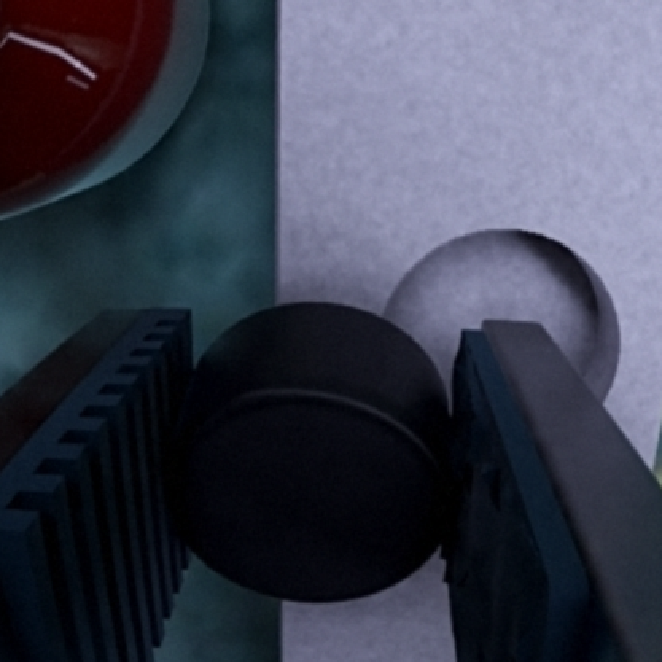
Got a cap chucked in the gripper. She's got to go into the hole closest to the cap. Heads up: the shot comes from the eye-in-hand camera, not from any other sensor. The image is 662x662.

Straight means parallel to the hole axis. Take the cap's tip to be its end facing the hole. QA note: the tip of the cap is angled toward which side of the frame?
Right
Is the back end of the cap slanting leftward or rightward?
It slants leftward.
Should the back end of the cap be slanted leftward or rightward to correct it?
It should be slanted rightward.
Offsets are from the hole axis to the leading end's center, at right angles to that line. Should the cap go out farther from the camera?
No
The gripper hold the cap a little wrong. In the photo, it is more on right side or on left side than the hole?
Left side
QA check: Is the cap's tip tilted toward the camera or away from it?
The tip is tilted 12° toward the camera.
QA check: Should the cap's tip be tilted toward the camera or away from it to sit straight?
The tip should be tilted 12° away from the camera.
